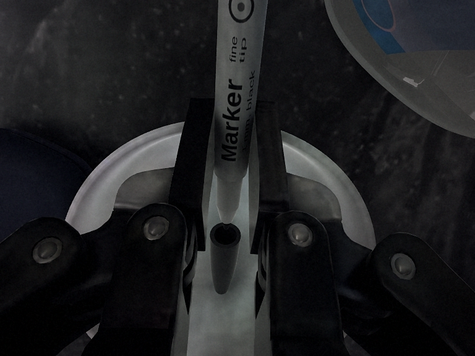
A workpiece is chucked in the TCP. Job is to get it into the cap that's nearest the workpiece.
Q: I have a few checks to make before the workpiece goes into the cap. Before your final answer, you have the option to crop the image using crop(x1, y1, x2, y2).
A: crop(170, 180, 270, 280)
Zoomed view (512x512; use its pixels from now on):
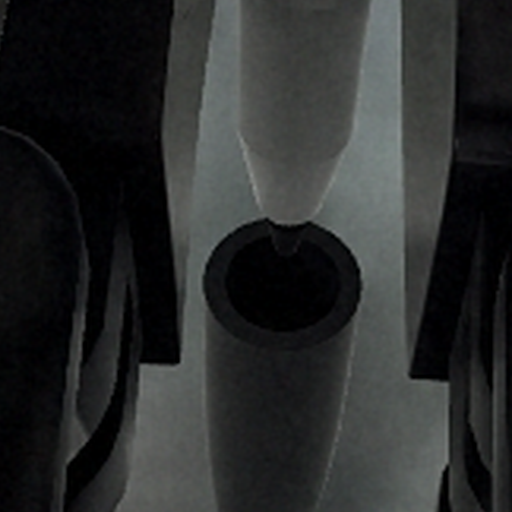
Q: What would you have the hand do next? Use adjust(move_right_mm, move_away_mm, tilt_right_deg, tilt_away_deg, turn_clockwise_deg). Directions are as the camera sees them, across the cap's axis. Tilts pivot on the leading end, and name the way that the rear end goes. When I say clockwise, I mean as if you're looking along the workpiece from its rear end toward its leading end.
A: adjust(-0.1, 2.3, 0, 2, 0)
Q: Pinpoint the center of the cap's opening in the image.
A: (282, 282)
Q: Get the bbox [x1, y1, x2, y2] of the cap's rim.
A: [224, 234, 340, 331]
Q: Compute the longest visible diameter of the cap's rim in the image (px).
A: 115 px
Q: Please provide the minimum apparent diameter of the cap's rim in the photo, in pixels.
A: 97 px
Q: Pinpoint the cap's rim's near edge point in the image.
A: (278, 331)
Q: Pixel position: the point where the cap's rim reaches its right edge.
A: (340, 286)
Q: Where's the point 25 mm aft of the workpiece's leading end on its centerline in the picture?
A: (300, 45)
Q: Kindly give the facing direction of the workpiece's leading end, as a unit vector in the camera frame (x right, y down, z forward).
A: [-0.07, 0.66, 0.75]
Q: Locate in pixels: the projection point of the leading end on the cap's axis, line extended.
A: (286, 227)
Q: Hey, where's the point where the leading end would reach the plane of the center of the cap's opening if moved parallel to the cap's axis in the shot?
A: (281, 305)
